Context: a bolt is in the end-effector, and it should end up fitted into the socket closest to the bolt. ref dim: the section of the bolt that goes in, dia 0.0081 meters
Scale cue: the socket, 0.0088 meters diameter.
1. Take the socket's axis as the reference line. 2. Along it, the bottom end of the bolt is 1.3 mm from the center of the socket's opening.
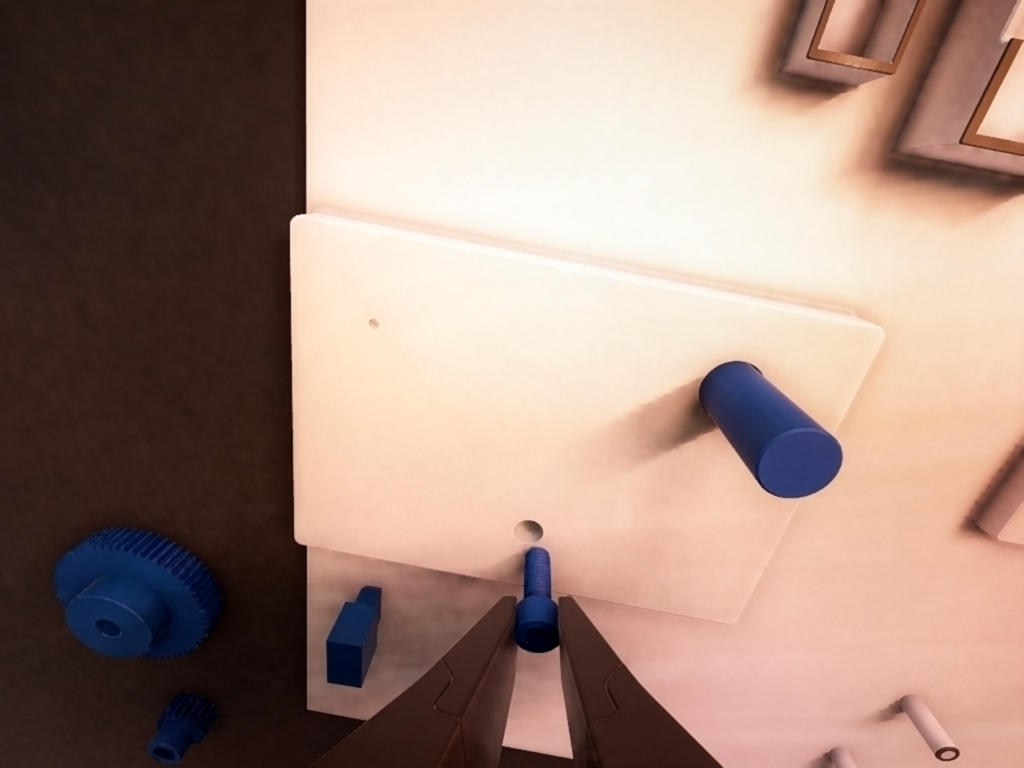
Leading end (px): x=537, y=557
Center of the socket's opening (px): x=528, y=532
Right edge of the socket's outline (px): x=542, y=533
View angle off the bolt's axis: 44 degrees
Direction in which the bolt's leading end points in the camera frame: [0.05, -0.40, 0.91]
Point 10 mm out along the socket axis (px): x=527, y=555
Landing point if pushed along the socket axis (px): x=537, y=554
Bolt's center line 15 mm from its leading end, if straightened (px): x=536, y=595
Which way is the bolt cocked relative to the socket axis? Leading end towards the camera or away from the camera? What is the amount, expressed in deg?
1 degree towards
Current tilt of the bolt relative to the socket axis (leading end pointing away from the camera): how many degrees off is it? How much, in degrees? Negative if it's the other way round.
-1
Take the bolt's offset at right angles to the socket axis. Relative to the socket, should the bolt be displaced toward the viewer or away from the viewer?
Toward the viewer
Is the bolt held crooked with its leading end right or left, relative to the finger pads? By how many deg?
1 degree left
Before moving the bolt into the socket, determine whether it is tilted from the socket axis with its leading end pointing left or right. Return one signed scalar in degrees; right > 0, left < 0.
-1
